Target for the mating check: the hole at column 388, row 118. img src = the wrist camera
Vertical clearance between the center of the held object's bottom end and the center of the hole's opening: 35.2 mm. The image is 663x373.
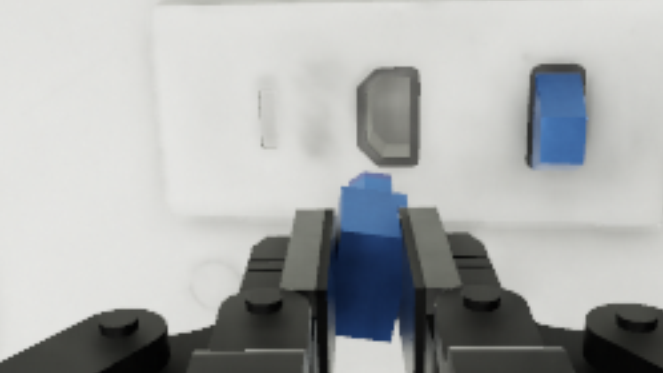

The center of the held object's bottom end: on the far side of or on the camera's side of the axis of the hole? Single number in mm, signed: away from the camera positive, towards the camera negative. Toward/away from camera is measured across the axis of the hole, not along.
10.6

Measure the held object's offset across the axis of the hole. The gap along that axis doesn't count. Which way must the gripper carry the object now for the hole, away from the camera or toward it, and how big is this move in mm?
Toward the camera, 10.6 mm.
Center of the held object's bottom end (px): [363, 212]

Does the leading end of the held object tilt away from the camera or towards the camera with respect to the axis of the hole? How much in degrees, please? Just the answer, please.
Towards, 6 degrees

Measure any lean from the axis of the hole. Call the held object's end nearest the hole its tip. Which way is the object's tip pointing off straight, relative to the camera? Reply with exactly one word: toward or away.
toward

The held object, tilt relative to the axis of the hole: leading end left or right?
Left

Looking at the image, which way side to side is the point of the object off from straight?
Left
